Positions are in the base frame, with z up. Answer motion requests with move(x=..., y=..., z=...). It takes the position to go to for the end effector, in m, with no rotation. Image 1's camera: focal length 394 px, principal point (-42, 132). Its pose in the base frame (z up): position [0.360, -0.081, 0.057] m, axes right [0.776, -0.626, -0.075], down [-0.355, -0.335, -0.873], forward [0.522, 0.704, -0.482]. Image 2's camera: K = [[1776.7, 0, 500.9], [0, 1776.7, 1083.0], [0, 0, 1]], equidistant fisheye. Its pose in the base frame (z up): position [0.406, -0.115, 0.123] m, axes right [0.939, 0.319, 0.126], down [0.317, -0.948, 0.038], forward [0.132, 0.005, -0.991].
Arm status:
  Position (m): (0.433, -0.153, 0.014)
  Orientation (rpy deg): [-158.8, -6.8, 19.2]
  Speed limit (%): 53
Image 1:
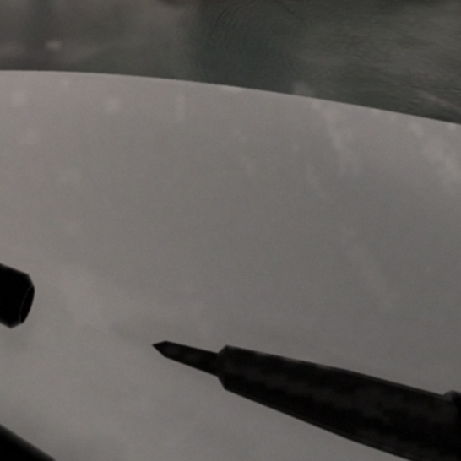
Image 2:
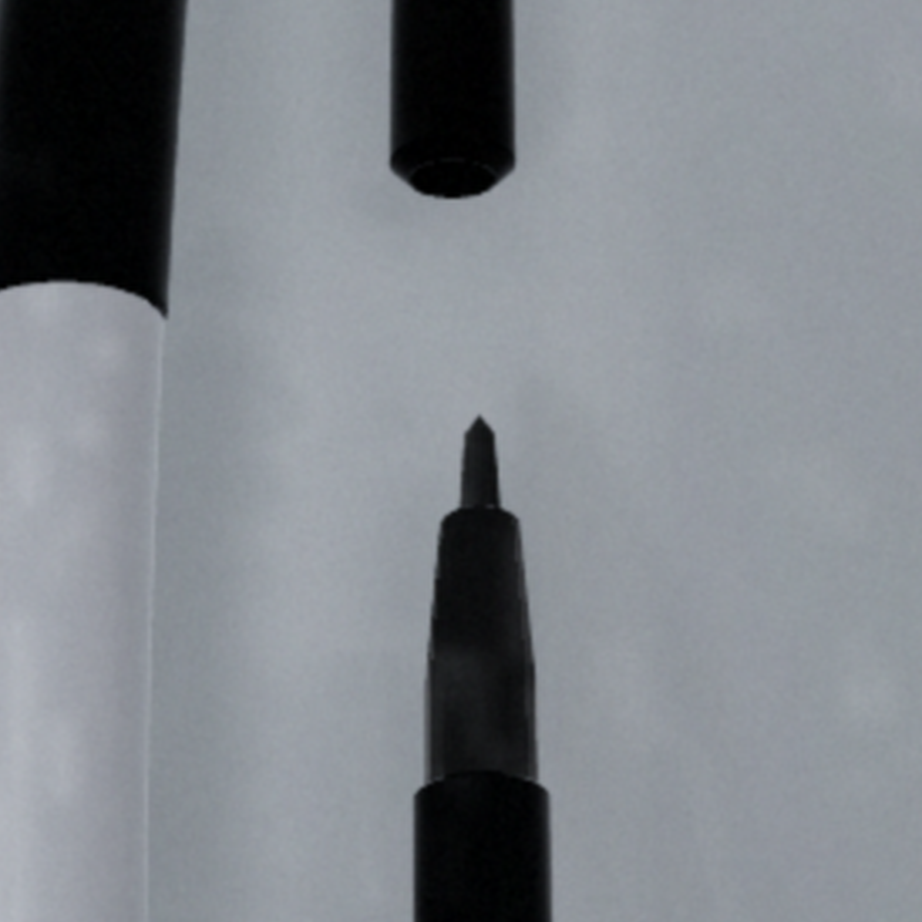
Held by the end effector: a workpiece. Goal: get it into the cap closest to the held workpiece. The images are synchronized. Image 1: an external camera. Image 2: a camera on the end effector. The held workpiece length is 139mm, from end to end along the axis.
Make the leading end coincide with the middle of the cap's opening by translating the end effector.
move(x=0.424, y=-0.134, z=0.013)
